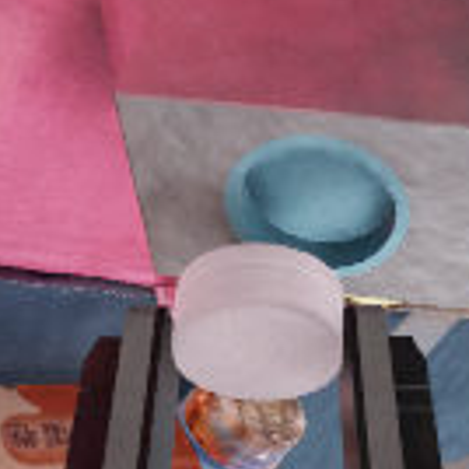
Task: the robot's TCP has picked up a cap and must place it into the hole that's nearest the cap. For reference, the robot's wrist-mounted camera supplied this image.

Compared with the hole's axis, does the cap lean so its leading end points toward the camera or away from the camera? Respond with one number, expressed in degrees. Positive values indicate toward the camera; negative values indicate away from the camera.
3
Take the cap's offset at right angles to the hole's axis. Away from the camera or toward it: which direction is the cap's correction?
Toward the camera.
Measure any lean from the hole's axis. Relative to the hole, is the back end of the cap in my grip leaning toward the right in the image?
Yes
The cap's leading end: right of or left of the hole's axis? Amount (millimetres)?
Left, 7 mm
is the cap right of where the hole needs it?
no
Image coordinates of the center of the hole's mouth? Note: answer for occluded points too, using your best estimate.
(315, 213)
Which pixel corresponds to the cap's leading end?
(260, 297)
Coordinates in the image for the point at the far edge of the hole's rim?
(302, 267)
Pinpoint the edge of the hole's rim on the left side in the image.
(236, 196)
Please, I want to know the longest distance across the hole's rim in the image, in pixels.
161 px
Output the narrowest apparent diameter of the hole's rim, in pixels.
120 px
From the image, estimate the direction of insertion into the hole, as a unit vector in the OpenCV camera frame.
[0.14, -0.82, 0.56]
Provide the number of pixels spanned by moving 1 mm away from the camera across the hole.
3.5
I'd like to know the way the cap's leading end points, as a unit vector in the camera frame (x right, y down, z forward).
[0.01, -0.87, 0.50]
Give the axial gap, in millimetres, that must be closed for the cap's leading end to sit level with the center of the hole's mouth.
23 mm
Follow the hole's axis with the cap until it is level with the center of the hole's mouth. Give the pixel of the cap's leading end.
(279, 215)
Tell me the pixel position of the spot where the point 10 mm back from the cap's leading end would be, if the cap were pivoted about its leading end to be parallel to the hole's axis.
(251, 337)
